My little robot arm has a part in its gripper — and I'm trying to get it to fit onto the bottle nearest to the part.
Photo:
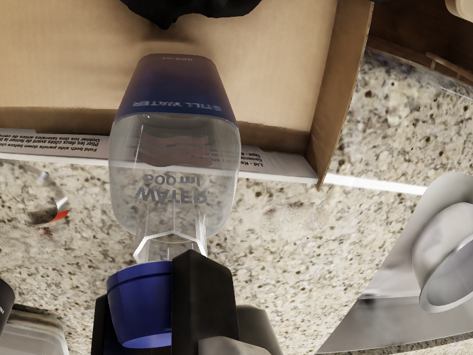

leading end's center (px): [153, 277]
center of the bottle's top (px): [170, 257]
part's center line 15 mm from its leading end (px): [159, 321]
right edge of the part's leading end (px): [200, 271]
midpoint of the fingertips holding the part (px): [159, 284]
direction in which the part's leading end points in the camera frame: [-0.13, -0.81, 0.58]
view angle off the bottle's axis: 47°
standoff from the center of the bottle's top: 8.6 mm
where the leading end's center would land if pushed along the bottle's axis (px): [154, 258]
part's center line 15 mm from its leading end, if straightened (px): [150, 314]
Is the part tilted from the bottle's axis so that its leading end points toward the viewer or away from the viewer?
toward
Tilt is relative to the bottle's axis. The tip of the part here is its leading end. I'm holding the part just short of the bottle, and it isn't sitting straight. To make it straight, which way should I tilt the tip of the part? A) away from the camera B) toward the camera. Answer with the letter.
A
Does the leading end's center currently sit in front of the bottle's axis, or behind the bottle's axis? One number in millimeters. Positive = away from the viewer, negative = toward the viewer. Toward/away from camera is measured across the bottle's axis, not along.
0.8
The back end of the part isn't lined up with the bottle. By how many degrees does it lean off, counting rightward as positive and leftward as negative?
+11°
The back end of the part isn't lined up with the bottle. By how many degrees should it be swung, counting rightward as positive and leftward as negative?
-11°
